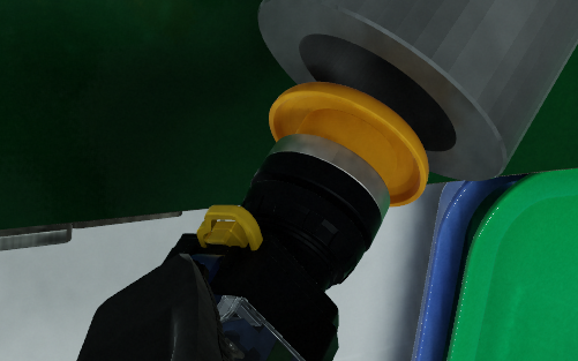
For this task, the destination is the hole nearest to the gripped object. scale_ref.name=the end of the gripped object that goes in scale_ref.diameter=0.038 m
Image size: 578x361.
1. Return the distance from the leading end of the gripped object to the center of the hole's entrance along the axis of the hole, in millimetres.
4.6 mm
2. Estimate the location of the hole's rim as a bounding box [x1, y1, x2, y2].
[299, 33, 456, 151]
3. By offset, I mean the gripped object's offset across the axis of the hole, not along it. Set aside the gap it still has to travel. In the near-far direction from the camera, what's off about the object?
It's too far from the camera.
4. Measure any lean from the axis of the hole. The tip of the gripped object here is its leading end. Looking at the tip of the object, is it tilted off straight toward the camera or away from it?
Away
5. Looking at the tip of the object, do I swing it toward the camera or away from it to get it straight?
Toward
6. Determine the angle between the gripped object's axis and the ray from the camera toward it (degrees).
58°
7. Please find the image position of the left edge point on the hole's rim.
[299, 42]
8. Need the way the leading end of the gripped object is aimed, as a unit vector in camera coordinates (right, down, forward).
[0.39, -0.67, 0.63]
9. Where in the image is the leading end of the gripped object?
[355, 132]
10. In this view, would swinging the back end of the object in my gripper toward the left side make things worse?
No
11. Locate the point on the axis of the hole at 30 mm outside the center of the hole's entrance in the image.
[293, 214]
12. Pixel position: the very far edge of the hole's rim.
[359, 118]
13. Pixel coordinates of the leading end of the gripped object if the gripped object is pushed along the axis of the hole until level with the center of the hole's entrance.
[366, 116]
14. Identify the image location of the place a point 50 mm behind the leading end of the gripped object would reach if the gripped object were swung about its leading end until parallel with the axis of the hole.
[219, 331]
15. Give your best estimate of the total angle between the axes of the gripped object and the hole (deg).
16°
